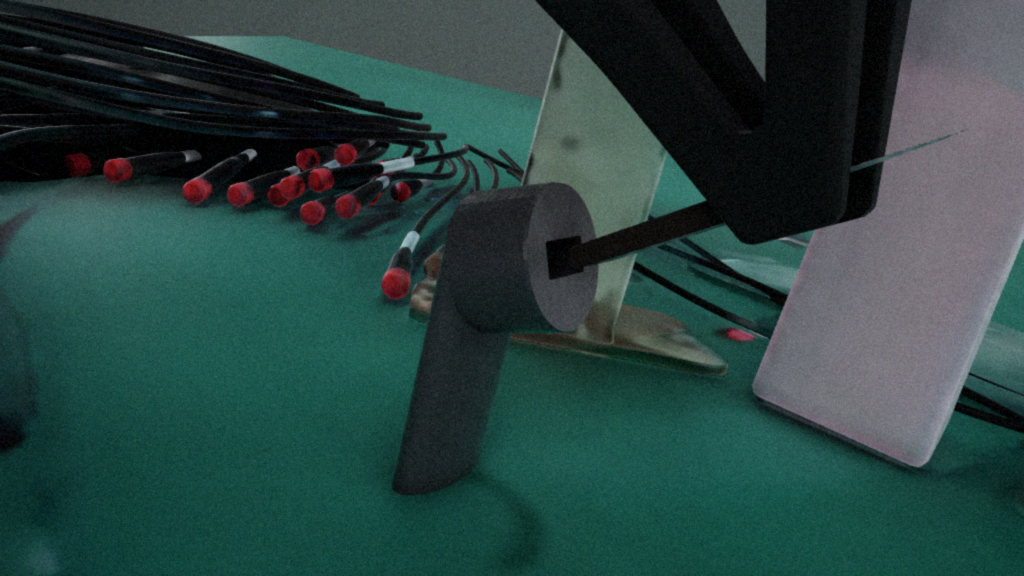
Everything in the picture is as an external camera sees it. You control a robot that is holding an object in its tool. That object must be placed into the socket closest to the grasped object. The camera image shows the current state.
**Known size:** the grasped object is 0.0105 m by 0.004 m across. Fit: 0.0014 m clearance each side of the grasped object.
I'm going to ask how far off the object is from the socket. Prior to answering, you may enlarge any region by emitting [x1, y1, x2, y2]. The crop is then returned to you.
[520, 100, 790, 370]
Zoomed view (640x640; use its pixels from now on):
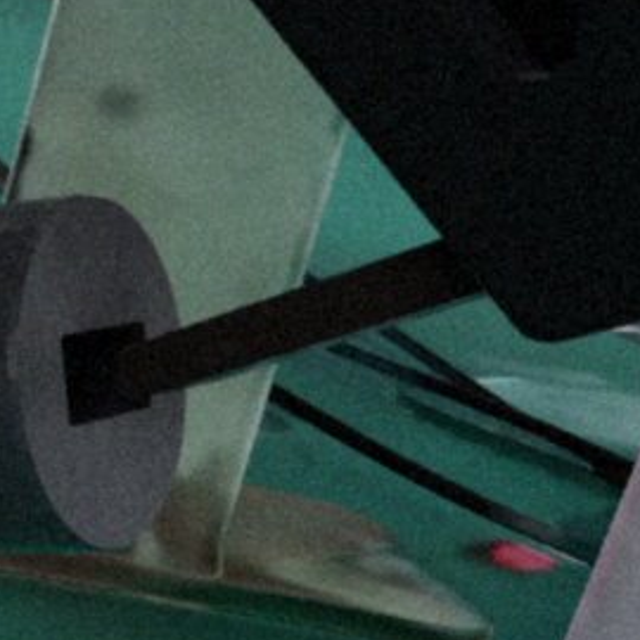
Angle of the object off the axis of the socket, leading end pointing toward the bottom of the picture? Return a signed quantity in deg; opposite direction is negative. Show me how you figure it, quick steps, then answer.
Leading end at (156, 369)
20 mm back along its center line: (380, 296)
If it were straight, that would be at (415, 353)
The difference has a component of 58.5 px toward the top of the picture
At about 14.7 px/mm, that's 58.5 / 14.7 = 4.0 mm
Its rear end leans asin(4.0 / 20) = 12° that way, so its leading end points toward the bottom of the picture
Answer: 12
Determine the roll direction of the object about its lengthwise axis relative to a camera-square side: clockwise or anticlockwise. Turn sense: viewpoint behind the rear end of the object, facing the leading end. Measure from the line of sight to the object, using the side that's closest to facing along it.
Clockwise
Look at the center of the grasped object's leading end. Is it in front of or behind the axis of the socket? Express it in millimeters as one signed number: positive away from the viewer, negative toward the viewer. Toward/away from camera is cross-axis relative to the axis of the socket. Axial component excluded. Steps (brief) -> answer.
Leading end at (156, 369), socket at (108, 372)
Gap along the axis ≈ 3.8 mm
Pushed straight in, it lands at (111, 372)
Its miss has a component of 3.0 px away from the viewer
Scale that way ≈ 6.31 px/mm
Offset = 3.0 / 6.31 = 0.5 mm
Answer: 0.5
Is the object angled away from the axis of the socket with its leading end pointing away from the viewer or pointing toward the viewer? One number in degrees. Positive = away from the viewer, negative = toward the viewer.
12
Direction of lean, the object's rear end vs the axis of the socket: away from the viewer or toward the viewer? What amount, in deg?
Toward, 12 degrees
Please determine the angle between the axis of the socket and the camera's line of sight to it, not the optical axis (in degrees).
62 degrees
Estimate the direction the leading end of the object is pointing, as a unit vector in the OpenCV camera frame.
[-0.69, 0.22, 0.68]
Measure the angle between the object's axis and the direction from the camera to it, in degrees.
52 degrees
